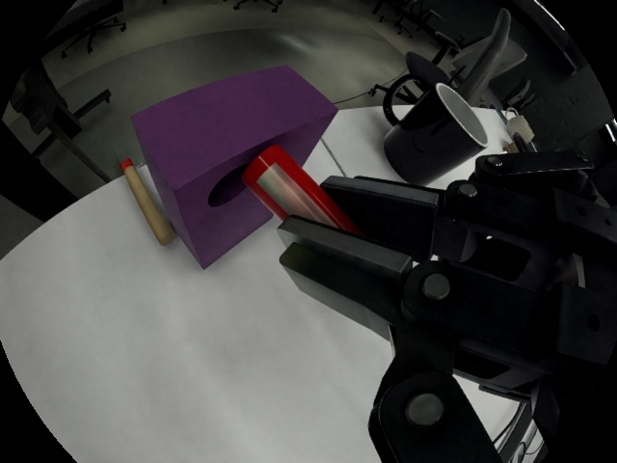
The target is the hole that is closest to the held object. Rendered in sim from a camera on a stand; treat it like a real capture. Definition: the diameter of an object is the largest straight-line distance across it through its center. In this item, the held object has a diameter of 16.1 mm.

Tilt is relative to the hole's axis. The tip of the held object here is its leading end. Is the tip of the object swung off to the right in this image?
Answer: No.
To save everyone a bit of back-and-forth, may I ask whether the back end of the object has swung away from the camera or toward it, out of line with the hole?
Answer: Away
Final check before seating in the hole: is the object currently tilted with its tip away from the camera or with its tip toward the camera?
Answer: It is tilted with its tip 6° toward the camera.
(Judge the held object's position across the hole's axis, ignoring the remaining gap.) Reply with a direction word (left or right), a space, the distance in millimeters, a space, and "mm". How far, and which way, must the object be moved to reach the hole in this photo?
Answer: left 11 mm
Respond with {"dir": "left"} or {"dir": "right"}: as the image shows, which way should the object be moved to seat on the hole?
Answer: {"dir": "left"}
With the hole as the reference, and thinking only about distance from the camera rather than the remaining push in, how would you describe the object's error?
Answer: Closer to the camera than the target
